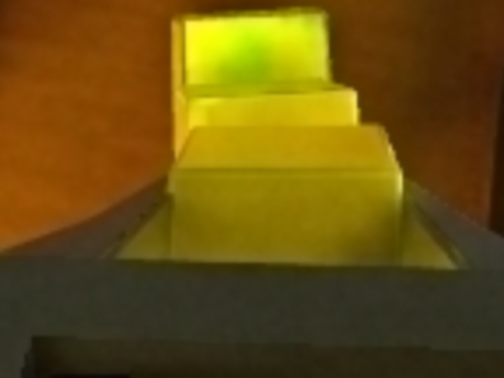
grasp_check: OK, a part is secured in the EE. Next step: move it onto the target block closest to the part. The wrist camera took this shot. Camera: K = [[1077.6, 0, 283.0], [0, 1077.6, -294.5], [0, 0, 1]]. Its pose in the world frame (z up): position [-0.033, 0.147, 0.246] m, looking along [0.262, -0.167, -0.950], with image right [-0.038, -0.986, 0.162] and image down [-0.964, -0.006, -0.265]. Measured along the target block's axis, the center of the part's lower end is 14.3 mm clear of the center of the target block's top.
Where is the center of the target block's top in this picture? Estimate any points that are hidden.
(277, 192)

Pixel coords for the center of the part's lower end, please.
(288, 224)

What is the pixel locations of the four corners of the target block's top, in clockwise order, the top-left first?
(185, 97), (357, 85), (370, 289), (190, 307)

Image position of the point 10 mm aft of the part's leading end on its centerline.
(287, 245)

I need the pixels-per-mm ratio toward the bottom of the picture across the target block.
6.7

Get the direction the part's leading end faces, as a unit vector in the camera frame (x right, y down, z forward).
[0.01, 0.19, 0.98]

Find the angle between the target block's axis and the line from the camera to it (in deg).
13

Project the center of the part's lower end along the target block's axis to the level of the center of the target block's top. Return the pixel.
(273, 207)

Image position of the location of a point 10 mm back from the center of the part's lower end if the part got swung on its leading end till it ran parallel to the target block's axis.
(300, 238)

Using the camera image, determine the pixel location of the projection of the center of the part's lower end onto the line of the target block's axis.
(292, 208)

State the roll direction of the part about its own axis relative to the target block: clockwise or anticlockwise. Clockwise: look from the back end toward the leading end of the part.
clockwise

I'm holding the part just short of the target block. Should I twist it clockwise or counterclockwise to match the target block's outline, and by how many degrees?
Counterclockwise, 2 degrees.

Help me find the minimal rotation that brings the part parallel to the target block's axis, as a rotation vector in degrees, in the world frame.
[10, 5, 0]

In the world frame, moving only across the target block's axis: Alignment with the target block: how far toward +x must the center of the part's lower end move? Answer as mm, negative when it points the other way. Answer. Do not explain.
2.2

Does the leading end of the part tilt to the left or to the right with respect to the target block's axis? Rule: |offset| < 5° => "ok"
right

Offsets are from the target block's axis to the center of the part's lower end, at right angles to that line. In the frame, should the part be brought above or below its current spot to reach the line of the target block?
Above

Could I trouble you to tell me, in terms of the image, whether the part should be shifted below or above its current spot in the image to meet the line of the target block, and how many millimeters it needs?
Above, 2.3 mm

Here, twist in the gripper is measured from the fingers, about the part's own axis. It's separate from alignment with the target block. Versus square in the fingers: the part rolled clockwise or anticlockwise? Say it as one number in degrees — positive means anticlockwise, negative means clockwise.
1

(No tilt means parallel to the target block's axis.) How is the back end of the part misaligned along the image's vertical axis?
Tilted down

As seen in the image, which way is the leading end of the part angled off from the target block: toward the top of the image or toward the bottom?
top

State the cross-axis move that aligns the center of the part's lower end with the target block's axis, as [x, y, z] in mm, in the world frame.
[2.2, -0.7, 0.0]
